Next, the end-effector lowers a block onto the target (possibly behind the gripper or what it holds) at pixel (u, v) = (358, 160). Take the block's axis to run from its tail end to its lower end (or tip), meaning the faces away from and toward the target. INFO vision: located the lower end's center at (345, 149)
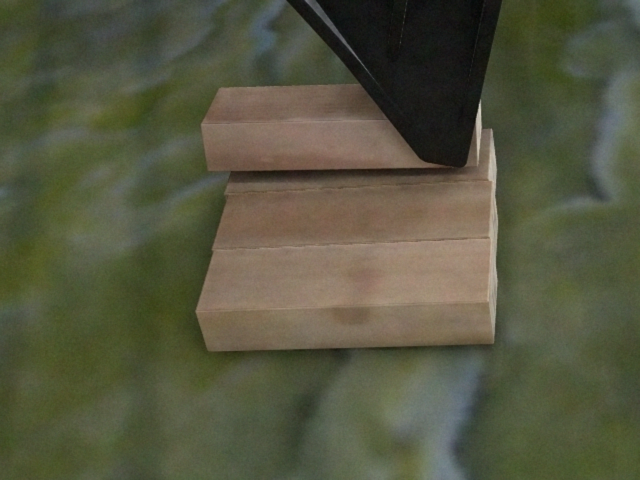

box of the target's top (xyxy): [222, 127, 493, 194]
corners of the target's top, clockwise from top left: (238, 142), (493, 127), (490, 180), (222, 194)
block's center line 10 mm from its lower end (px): (342, 117)
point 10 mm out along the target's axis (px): (353, 131)
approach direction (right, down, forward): [0.17, 0.76, 0.62]
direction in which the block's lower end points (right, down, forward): [0.09, 0.86, 0.50]
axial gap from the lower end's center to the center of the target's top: 5.1 mm
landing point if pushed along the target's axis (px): (348, 164)
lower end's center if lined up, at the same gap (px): (355, 146)

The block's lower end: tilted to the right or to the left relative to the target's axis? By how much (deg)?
left, 5°

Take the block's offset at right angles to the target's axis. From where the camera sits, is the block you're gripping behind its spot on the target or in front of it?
In front

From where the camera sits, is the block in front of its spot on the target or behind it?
in front

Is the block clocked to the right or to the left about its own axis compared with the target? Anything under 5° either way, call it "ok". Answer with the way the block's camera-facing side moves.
ok

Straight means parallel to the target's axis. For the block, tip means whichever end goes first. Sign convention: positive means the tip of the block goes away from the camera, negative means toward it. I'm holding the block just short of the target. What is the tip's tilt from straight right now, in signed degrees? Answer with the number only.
-9

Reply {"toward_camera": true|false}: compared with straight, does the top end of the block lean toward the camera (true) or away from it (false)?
{"toward_camera": false}
